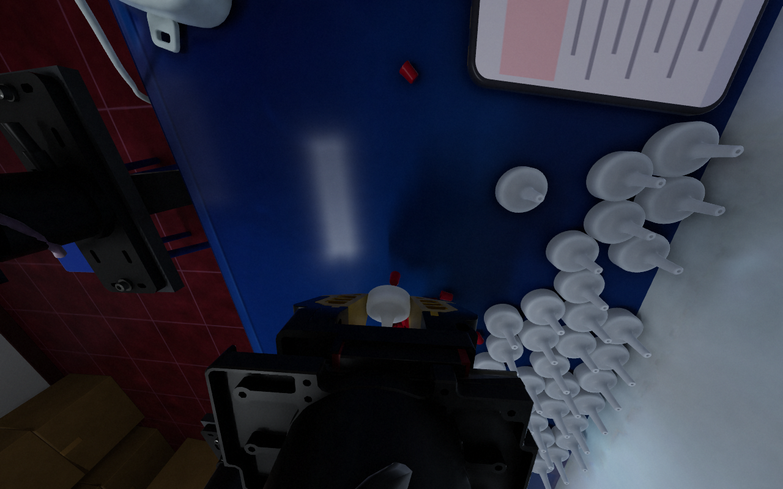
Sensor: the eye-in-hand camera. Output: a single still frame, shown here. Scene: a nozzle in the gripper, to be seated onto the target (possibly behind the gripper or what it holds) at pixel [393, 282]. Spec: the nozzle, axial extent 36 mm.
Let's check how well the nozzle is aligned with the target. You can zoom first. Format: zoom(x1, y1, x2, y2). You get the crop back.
zoom(340, 240, 440, 340)
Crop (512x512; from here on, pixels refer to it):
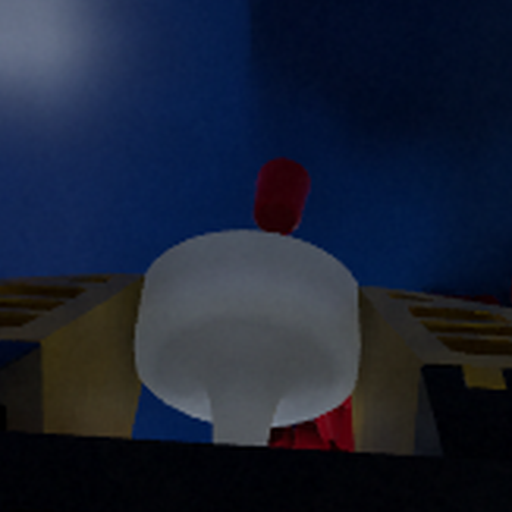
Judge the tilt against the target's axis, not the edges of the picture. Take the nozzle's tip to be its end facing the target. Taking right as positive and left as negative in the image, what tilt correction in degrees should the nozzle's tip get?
7°
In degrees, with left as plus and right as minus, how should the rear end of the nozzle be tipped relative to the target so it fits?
+7°
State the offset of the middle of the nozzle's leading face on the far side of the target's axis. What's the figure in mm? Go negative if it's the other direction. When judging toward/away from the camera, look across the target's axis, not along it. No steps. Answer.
10
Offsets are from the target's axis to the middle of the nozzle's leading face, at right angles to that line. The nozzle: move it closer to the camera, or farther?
Closer
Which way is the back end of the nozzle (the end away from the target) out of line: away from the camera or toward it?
Away from the camera
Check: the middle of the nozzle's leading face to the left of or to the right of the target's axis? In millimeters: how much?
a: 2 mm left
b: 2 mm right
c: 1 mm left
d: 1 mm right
c
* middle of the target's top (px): (275, 218)
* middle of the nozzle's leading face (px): (251, 301)
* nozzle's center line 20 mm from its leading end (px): (241, 427)
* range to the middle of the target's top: 17.3 cm
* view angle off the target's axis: 34 degrees
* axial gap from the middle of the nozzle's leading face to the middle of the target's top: 8 mm
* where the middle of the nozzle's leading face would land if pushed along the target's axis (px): (258, 270)
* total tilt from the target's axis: 17 degrees
